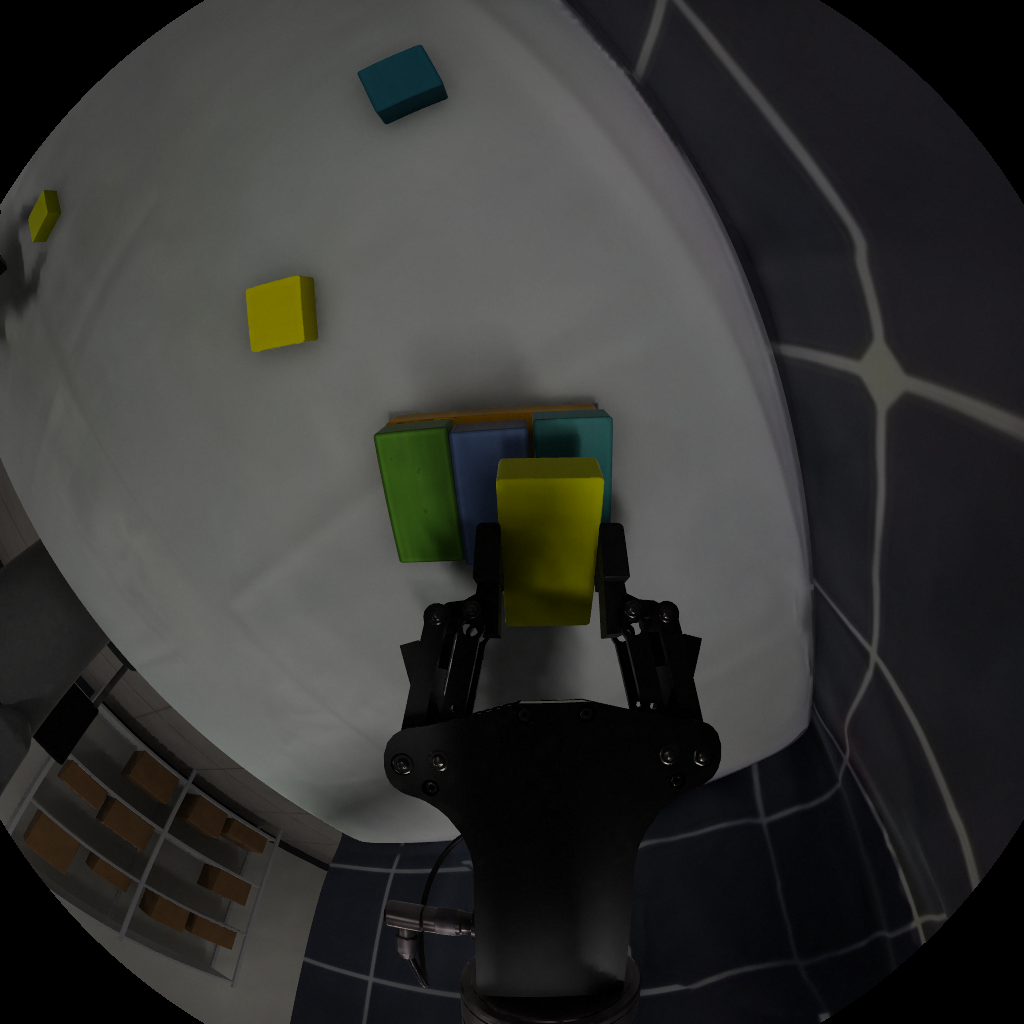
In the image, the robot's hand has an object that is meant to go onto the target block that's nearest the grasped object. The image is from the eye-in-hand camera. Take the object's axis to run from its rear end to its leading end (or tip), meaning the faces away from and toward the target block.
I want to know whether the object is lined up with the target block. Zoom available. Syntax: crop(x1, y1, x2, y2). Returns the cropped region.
crop(380, 400, 690, 710)
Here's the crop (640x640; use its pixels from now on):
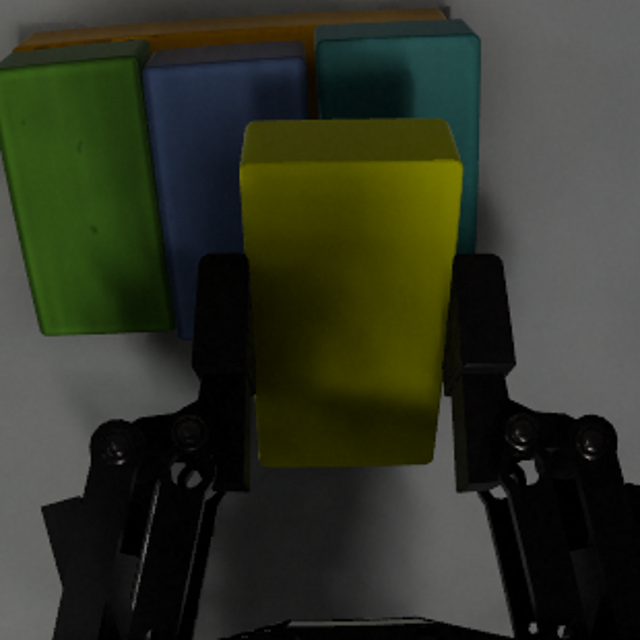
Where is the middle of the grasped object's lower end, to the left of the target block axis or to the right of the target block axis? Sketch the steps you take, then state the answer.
Leading end at (346, 283), target block at (236, 210)
Gap along the axis ≈ 28.0 mm
Pushed straight on, it lands at (337, 213)
Its miss has a component of 101.7 px to the right
Scale that way ≈ 5.11 px/mm
Offset = 101.7 / 5.11 = 19.9 mm
=> Right
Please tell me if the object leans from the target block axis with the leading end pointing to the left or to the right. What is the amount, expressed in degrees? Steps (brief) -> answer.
Leading end at (346, 283)
10 mm back along its center line: (348, 320)
If it were straight, that would be at (350, 314)
The difference has a component of 1.0 px to the left
At about 6.36 px/mm, that's 1.0 / 6.36 = 0.2 mm
Its rear end leans asin(0.2 / 10) = 1° that way, so its leading end points to the right
=> 1° right
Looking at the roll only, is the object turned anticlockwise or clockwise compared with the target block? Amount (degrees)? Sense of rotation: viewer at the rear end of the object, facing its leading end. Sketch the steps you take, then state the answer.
Across its leading end, its midline runs from (254, 284) to (437, 281)
Matched to the target block, that would run from (254, 286) to (437, 278)
So it's rolled about 2° clockwise
=> 2° clockwise
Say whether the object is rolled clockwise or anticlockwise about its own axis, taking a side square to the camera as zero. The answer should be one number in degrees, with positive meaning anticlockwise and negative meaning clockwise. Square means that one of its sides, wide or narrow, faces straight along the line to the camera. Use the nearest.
-4
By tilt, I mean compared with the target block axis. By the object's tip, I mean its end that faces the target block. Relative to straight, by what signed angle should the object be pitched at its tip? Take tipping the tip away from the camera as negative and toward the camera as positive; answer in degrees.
-6°
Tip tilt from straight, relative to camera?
6° toward the camera.
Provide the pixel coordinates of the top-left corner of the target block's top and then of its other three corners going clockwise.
(139, 66), (307, 54), (322, 336), (176, 343)
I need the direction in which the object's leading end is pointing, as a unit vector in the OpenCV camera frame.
[0.03, -0.53, 0.85]
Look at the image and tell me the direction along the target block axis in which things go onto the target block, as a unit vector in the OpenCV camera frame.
[0.02, -0.43, 0.90]
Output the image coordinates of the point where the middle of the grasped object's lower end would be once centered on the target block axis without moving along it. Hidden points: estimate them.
(226, 279)
